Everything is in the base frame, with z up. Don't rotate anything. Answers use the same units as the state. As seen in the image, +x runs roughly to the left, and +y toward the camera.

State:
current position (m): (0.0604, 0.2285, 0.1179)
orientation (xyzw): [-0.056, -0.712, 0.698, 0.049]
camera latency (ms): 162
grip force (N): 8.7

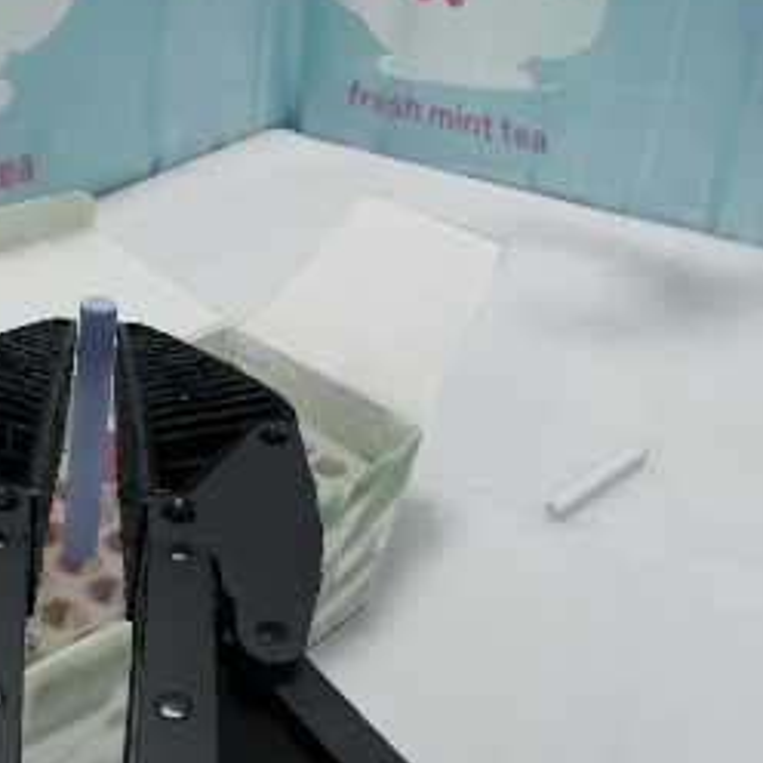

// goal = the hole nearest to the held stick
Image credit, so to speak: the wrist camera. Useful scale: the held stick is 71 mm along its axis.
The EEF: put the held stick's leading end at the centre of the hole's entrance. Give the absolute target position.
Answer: (0.0591, 0.2314, 0.1159)
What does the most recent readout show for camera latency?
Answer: 162 ms
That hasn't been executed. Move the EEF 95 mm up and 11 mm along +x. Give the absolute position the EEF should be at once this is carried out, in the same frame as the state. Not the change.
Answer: (0.0714, 0.2285, 0.2129)
